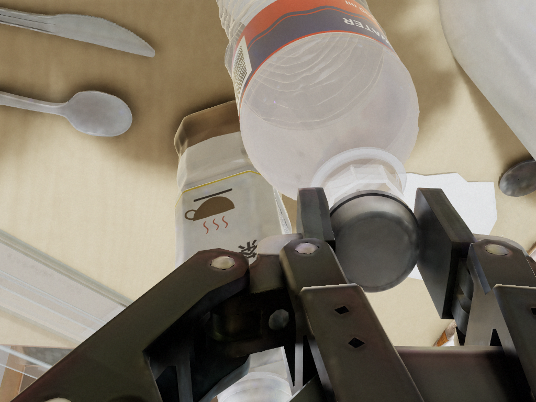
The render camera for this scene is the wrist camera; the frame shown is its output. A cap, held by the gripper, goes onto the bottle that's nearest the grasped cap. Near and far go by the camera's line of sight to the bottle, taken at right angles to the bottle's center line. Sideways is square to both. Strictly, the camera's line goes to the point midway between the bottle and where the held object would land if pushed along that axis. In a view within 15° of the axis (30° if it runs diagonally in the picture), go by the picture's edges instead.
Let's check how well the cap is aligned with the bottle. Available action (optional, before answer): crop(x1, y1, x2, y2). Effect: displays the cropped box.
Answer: crop(290, 150, 440, 300)
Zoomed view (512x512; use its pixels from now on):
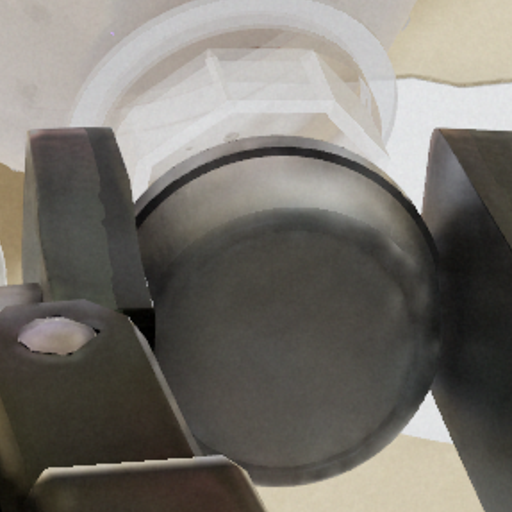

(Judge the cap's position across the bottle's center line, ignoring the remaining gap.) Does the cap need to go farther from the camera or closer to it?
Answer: Closer to the camera, by 4.2 mm.

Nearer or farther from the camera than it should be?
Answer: farther

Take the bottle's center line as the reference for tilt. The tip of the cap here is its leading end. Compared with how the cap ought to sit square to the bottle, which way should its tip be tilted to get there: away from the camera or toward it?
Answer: Toward it

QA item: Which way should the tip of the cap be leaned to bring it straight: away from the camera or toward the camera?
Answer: The tip should be leaned 24° toward the camera.
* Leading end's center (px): x=267, y=297
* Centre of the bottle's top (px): x=255, y=201
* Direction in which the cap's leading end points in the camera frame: [0.03, -0.33, 0.94]
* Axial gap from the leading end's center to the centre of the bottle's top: 7.4 mm
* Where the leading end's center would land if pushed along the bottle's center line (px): x=246, y=239
